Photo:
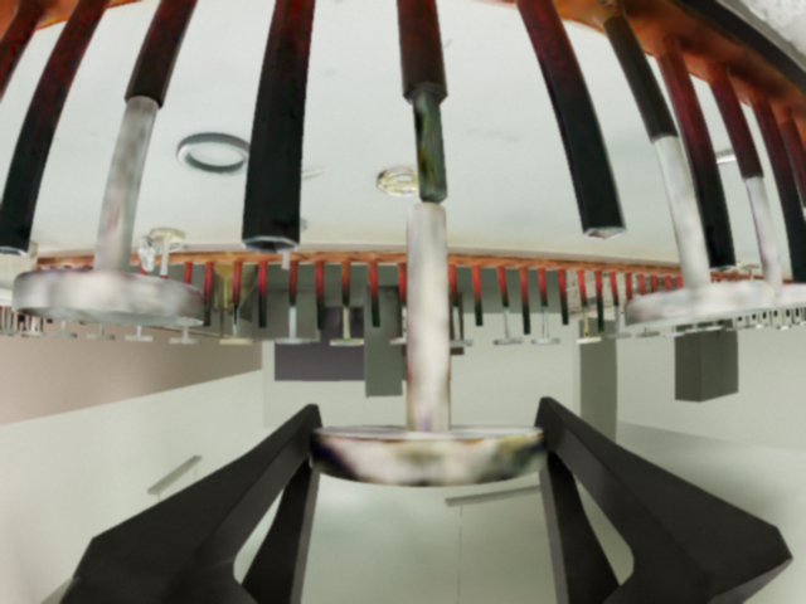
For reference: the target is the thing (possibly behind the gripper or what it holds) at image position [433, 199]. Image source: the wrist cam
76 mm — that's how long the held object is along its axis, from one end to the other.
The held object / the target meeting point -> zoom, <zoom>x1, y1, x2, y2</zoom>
<zoom>340, 150, 500, 310</zoom>
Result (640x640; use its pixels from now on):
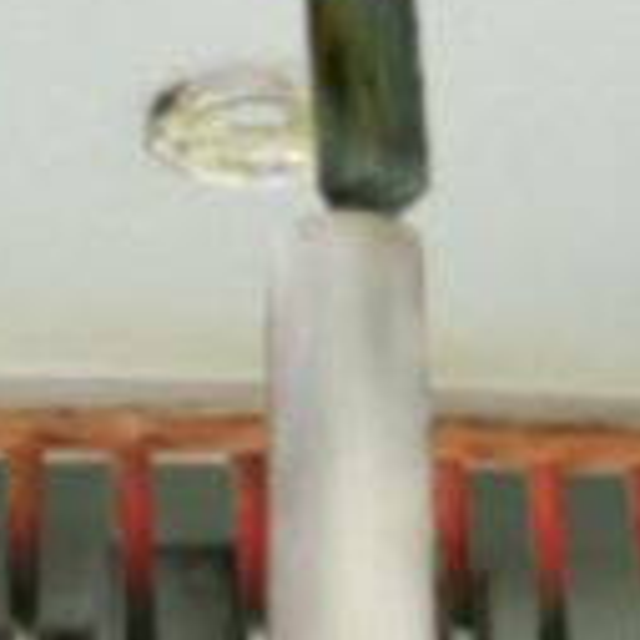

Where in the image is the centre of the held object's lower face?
(344, 248)

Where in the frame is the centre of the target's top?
(374, 200)

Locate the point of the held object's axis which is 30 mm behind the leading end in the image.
(350, 615)

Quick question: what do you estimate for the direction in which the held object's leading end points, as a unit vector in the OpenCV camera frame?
[0.00, -0.97, 0.26]

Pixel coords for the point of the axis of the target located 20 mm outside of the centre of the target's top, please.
(383, 447)

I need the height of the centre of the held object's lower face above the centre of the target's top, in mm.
3.4 mm

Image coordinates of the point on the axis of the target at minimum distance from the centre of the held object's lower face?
(376, 240)

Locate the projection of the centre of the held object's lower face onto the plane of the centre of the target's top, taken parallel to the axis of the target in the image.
(342, 209)

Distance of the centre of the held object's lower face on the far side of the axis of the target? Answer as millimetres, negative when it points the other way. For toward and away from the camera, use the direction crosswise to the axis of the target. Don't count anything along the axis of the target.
1.6

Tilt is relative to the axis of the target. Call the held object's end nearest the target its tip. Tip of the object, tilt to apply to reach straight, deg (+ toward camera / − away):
8°
